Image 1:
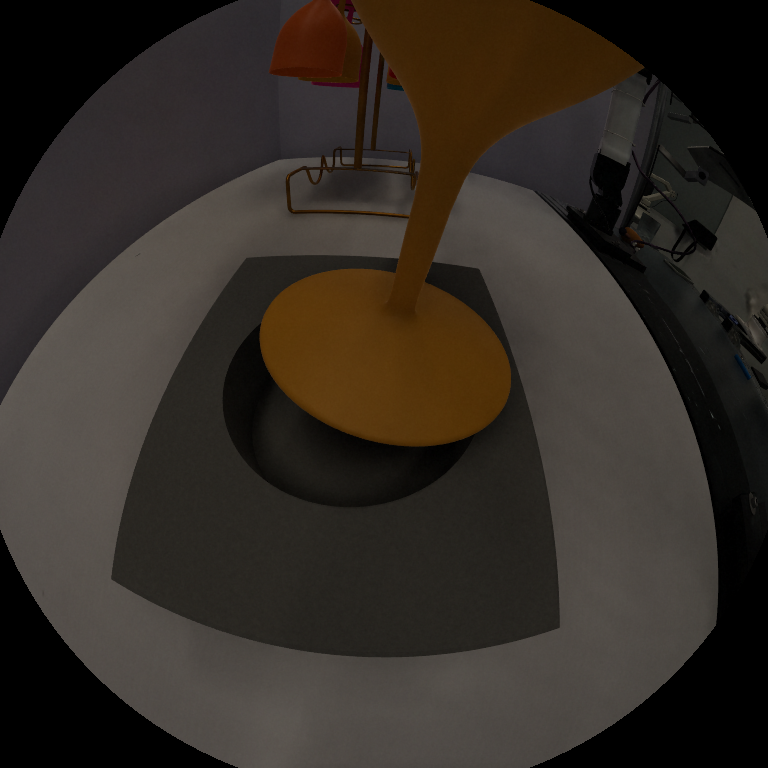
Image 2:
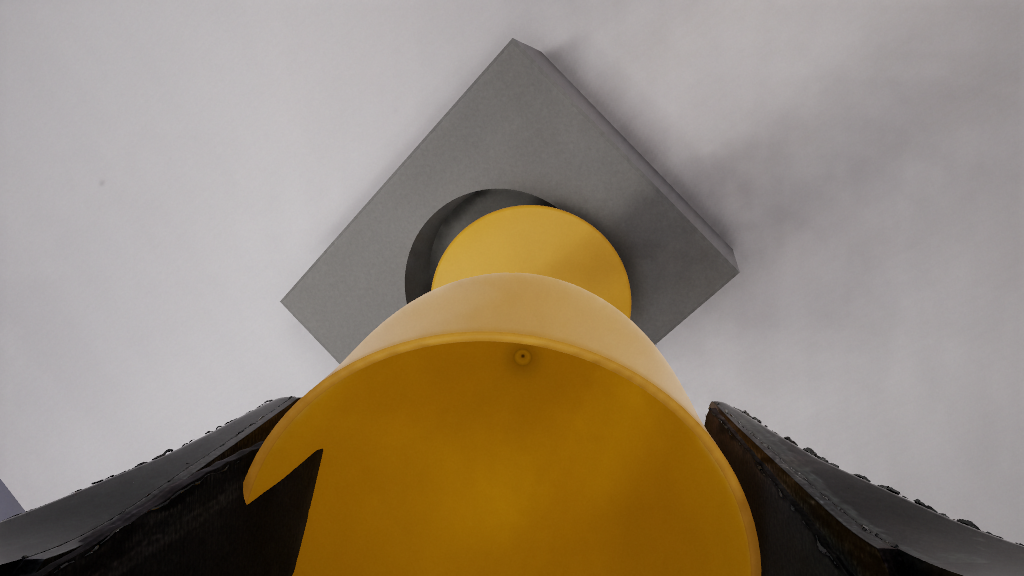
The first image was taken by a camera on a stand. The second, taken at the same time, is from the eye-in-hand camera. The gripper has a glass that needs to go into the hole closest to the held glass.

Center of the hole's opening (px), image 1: (351, 369)
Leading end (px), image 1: (393, 332)
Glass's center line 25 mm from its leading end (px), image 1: (417, 254)
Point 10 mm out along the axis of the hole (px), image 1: (350, 346)
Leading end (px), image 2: (530, 304)
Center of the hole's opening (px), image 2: (500, 291)
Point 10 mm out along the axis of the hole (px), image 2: (493, 297)
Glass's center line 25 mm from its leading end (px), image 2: (527, 323)
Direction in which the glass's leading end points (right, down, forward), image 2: [0.06, -0.24, 0.97]
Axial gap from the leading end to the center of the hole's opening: 9 mm
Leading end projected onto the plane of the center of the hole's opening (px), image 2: (535, 299)
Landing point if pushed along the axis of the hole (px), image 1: (390, 352)
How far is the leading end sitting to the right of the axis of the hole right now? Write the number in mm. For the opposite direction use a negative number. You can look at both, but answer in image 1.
12
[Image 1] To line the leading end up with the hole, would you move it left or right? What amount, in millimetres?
12 mm left
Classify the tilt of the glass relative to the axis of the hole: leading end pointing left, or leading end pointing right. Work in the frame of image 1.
Left
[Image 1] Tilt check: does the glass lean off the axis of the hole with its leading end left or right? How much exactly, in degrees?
8° left
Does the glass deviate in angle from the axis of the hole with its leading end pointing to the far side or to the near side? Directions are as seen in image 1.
Near side
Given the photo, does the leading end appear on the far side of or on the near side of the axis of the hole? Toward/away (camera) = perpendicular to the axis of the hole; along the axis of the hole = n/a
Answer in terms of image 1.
Far side
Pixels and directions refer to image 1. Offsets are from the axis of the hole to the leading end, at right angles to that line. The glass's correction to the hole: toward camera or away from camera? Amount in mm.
Toward camera, 8 mm.
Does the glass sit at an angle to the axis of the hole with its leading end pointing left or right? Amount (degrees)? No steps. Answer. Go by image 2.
10° left
